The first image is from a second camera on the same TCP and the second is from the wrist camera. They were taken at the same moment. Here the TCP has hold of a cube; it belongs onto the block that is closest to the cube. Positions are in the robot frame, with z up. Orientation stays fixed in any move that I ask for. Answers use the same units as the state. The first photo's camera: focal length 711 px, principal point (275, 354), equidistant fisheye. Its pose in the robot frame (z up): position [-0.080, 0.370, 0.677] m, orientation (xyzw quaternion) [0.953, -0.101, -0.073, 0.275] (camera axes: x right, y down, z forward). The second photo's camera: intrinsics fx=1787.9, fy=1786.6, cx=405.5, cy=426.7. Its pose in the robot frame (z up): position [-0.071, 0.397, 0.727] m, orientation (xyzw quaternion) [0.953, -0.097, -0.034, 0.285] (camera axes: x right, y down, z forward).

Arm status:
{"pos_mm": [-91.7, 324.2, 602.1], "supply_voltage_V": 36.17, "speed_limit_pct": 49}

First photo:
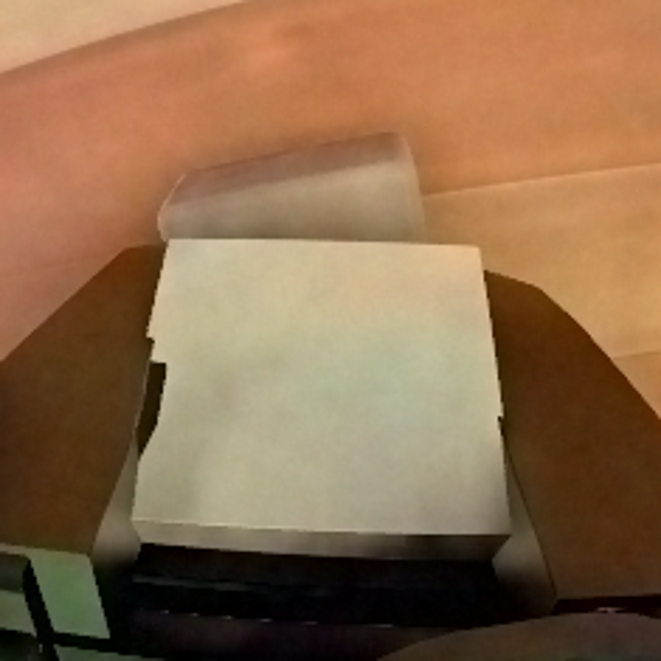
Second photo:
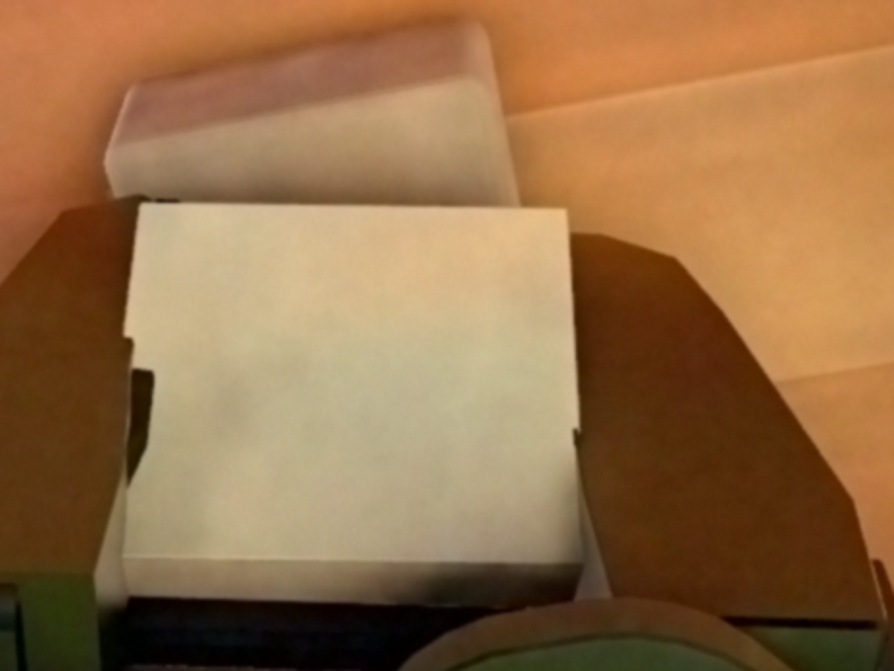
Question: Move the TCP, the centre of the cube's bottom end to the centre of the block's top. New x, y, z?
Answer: [-93.6, 324.9, 594.8]
